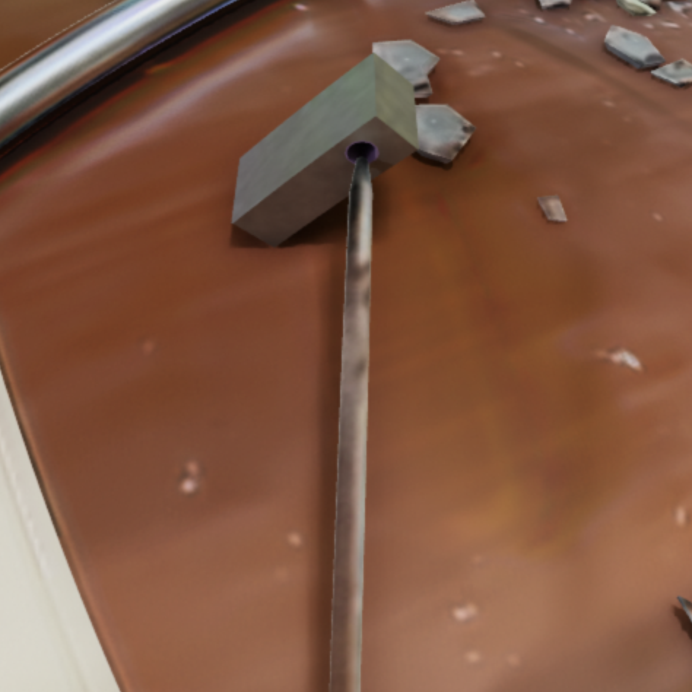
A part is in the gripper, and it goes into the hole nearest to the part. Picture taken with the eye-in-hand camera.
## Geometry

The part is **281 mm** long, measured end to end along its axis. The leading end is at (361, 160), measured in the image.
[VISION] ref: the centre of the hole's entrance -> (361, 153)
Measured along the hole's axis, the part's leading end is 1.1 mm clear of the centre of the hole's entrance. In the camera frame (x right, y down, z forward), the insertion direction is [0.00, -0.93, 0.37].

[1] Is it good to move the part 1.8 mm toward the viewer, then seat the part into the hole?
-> Not yet. Swing the part's rear end 5° toward the viewer, pivoting on its leading end. Then make that move, and push it straight in.

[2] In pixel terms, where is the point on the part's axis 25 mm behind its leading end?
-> (361, 233)

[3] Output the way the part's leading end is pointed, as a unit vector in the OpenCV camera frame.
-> [0.00, -0.96, 0.28]

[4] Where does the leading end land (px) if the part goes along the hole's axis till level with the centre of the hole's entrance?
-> (361, 158)

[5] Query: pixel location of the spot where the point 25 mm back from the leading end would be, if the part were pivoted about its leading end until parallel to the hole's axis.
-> (362, 227)
